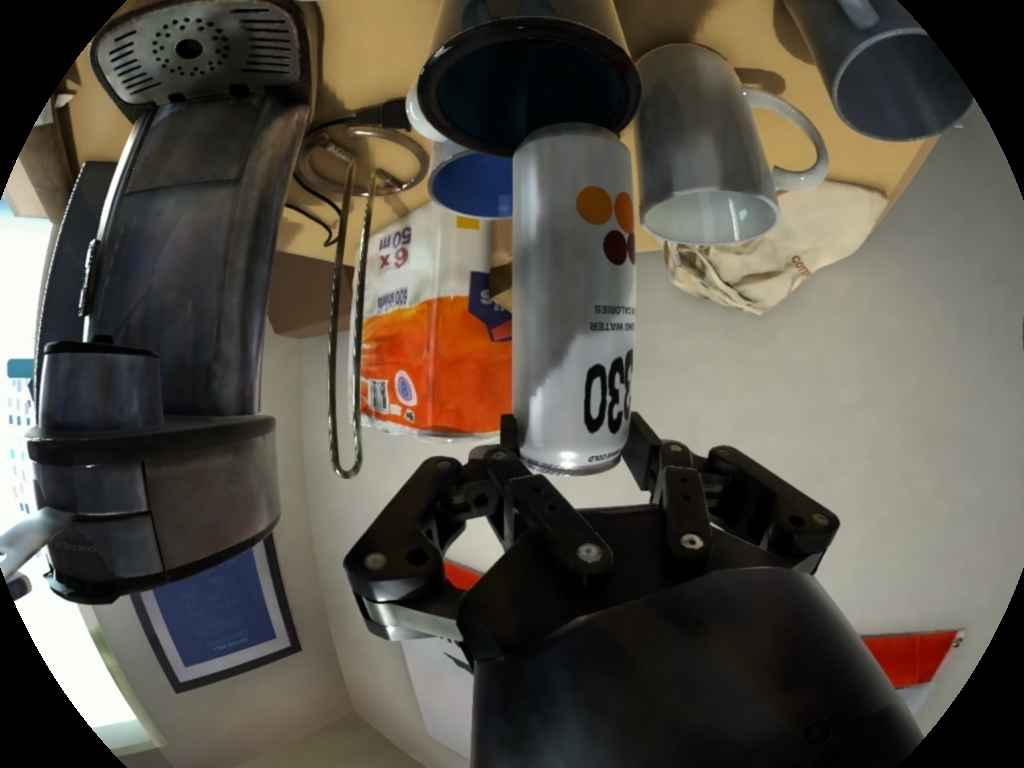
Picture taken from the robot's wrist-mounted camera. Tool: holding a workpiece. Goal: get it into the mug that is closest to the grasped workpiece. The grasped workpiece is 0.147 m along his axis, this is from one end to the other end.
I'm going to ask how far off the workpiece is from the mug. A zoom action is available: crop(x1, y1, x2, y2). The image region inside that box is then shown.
crop(310, 30, 930, 650)
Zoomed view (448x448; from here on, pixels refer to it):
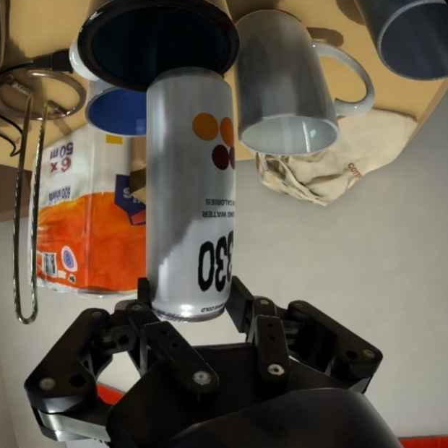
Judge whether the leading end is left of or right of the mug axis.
Right
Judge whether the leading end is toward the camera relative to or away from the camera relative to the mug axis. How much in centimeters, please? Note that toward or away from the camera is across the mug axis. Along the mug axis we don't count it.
Away, 1.1 cm
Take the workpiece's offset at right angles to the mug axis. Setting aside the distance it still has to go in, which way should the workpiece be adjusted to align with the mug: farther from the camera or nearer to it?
Nearer
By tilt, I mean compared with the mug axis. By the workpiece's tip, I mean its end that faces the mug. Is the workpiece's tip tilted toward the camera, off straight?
Yes.
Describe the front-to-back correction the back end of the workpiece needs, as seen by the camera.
Leaning toward the camera
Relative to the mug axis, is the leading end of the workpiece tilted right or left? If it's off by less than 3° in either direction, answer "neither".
neither
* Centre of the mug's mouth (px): (157, 53)
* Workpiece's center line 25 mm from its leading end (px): (190, 117)
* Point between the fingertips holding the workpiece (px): (186, 289)
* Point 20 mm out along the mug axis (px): (157, 76)
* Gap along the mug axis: 1.8 cm
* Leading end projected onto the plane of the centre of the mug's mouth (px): (187, 63)
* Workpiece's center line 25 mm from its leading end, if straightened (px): (190, 115)
